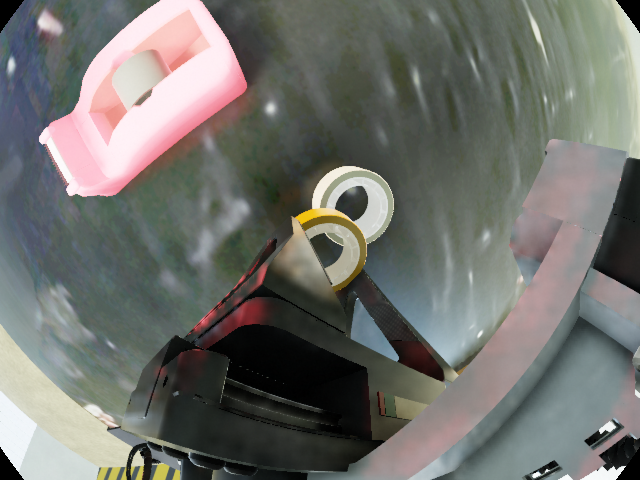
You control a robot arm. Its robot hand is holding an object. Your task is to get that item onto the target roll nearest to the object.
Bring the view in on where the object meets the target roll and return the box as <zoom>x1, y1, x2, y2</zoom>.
<zoom>150, 120, 380, 350</zoom>
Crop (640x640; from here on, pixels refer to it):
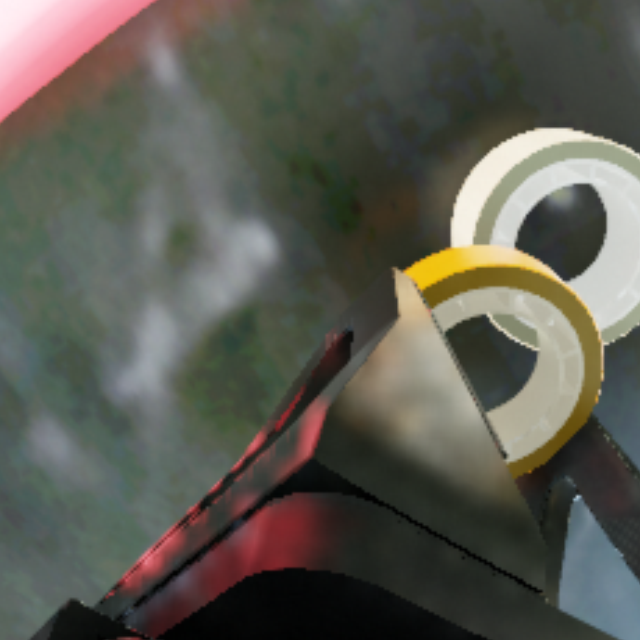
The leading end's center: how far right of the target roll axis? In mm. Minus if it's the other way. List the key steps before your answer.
Leading end at [473, 354], target roll at [579, 250]
Gap along the axis ≈ 1.0 mm
Pushed straight on, it lands at [472, 352]
Its miss has a component of 105.2 px left
Scale that way ≈ 5.17 px/mm
Offset = 105.2 / 5.17 = 20.3 mm
Answer: -20.3
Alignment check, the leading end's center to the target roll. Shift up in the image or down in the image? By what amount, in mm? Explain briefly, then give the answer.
Leading end at [473, 354], target roll at [579, 250]
Gap along the axis ≈ 1.0 mm
Pushed straight on, it lands at [472, 352]
Its miss has a component of 95.3 px down in the image
Scale that way ≈ 5.08 px/mm
Offset = 95.3 / 5.08 = 18.8 mm
Answer: Up, 18.8 mm
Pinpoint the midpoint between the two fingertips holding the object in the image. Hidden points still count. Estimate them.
[479, 364]
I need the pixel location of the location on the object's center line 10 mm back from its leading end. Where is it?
[486, 377]
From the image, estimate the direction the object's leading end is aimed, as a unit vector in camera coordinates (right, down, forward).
[-0.22, -0.37, 0.90]
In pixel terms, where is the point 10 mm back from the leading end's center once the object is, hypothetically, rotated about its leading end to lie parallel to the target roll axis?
[486, 377]
